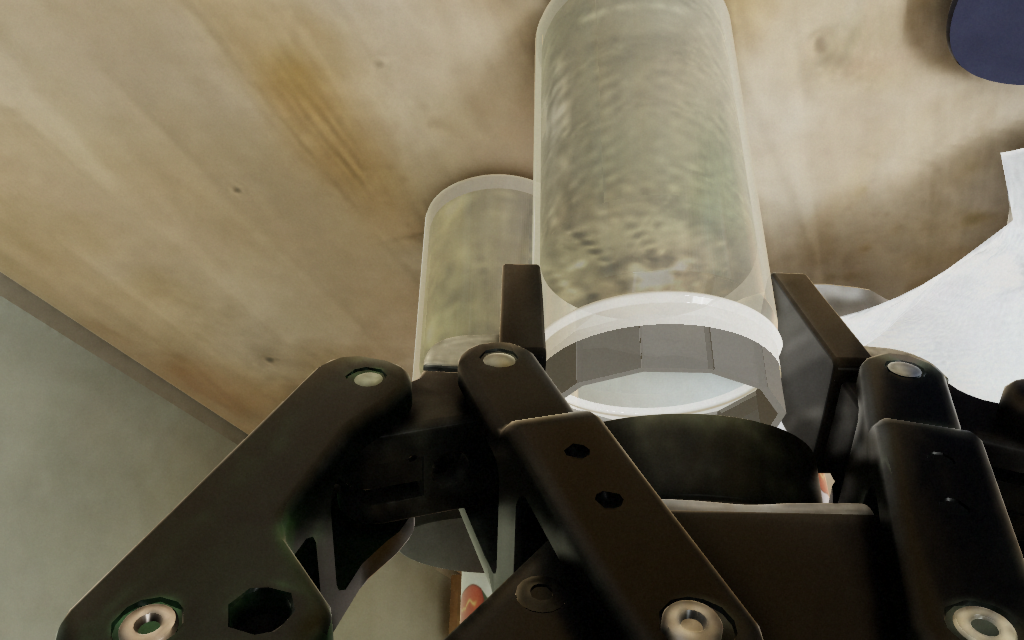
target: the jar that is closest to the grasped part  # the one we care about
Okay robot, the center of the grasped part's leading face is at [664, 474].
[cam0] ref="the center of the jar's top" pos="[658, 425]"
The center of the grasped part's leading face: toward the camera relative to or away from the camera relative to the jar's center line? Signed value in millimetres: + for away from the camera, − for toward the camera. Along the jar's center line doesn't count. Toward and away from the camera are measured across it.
-1.8
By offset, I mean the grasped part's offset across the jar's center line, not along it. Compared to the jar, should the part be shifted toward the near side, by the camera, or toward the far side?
Toward the far side, 1.8 mm.
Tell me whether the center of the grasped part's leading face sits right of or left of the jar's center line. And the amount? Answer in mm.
right, 0.3 mm
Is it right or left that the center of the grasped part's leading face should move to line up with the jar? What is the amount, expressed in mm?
left, 0.3 mm
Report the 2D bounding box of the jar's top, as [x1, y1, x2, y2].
[538, 368, 782, 470]
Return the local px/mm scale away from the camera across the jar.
2.3
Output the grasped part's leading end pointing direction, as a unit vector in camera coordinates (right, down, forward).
[0.02, -0.86, 0.51]
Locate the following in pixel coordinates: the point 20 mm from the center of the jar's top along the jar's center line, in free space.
[667, 533]
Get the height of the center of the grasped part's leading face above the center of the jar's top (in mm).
10.0 mm
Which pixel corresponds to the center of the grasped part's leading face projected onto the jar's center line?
[662, 477]
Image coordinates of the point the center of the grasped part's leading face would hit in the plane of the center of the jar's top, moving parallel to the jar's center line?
[659, 421]
